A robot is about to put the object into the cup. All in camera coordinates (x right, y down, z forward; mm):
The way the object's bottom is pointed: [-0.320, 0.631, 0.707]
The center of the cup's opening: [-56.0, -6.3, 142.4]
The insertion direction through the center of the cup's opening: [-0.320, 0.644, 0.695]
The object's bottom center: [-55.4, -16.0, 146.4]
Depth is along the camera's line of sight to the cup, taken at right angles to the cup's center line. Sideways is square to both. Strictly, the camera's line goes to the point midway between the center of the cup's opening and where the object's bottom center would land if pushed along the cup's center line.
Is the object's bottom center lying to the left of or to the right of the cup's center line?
right
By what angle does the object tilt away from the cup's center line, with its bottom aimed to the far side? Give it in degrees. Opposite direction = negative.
1
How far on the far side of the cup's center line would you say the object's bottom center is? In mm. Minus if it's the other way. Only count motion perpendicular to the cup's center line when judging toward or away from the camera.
9.8
